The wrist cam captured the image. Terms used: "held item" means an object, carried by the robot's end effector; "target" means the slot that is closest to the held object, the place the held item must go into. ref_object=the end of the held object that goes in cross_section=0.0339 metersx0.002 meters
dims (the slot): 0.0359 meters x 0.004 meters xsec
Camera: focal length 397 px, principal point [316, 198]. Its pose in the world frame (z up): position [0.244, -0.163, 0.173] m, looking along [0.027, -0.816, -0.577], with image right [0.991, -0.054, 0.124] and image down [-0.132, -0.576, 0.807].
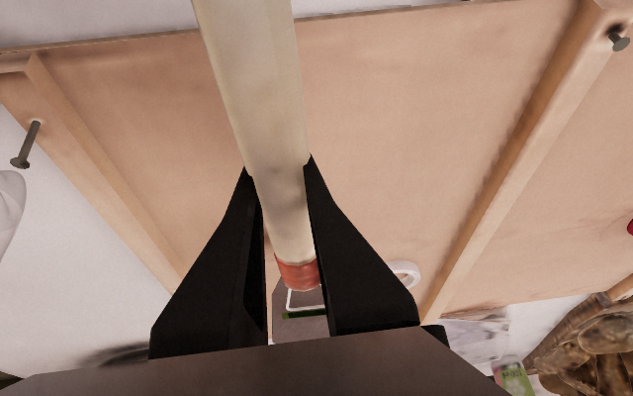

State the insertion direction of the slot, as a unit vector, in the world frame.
[0.00, -1.00, 0.00]

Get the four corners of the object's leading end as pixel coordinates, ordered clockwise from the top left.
[289, 309], [332, 304], [332, 307], [290, 311]

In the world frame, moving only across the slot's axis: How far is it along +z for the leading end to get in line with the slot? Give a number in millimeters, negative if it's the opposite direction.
1

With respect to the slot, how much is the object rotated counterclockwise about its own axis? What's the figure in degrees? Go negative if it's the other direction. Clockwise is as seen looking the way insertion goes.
1

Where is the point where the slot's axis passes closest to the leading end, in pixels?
[311, 309]

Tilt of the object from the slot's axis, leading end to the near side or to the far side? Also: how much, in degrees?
0°

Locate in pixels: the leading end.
[311, 308]

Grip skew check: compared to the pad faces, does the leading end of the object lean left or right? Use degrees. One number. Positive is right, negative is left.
1

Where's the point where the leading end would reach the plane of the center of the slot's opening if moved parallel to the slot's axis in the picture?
[311, 312]

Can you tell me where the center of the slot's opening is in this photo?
[312, 313]

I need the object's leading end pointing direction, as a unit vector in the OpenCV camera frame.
[0.06, 0.57, 0.82]

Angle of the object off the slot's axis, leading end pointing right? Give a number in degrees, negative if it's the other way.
1

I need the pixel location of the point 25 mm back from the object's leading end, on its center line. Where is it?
[308, 294]

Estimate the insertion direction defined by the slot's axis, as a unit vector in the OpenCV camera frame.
[0.05, 0.58, 0.82]

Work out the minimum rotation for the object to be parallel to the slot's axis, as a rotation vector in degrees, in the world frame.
[0, 0, -1]

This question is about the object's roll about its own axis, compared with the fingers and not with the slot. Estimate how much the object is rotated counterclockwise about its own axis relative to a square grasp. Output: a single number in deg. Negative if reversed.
-1

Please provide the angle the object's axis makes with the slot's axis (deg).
1

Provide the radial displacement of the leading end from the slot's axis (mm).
1
